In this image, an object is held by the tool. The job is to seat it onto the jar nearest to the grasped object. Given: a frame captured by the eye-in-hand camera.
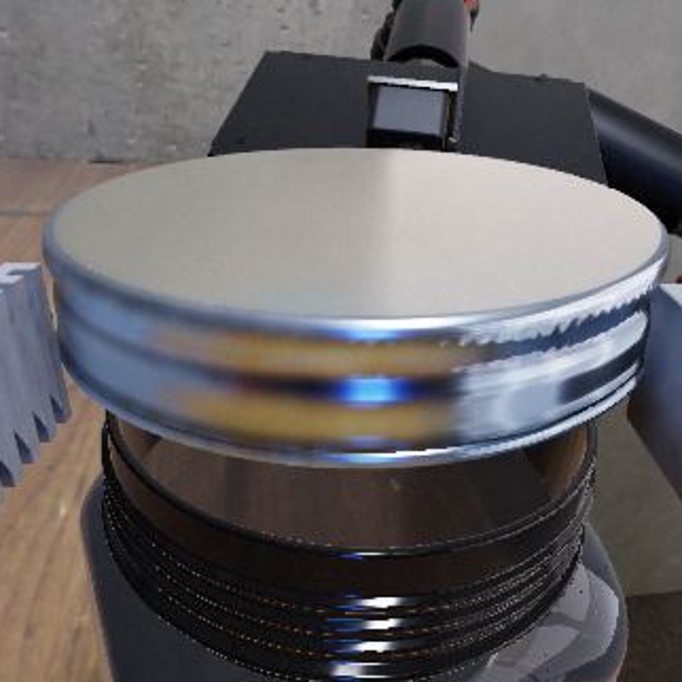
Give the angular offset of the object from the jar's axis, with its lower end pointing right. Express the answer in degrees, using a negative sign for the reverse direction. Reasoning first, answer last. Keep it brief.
Lower end at [357, 301]
10 mm back along its center line: [358, 238]
If it were straight, that would be at [362, 238]
The difference has a component of 4.6 px left
At about 6.88 px/mm, that's 4.6 / 6.88 = 0.7 mm
Its top leans asin(0.7 / 10) = 4° that way, so its lower end points right
Final answer: 4
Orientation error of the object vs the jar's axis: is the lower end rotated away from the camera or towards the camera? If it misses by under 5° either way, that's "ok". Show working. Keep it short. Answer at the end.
If it were straight, the object would be seen about 66° from end-on
It's seen about 66° from end-on
Its top leans 66 - 66 = 0°
Final answer: ok
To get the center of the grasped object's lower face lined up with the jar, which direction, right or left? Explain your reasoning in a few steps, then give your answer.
Lower end at [357, 301], jar at [355, 378]
Gap along the axis ≈ 13.8 mm
Pushed straight on, it lands at [351, 380]
Its miss has a component of 4.3 px left
Scale that way ≈ 6.17 px/mm
Offset = 4.3 / 6.17 = 0.7 mm
Final answer: right
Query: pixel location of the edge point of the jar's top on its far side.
[362, 288]
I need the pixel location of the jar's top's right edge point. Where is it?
[589, 398]
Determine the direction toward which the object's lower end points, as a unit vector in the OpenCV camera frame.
[-0.01, 0.90, 0.43]
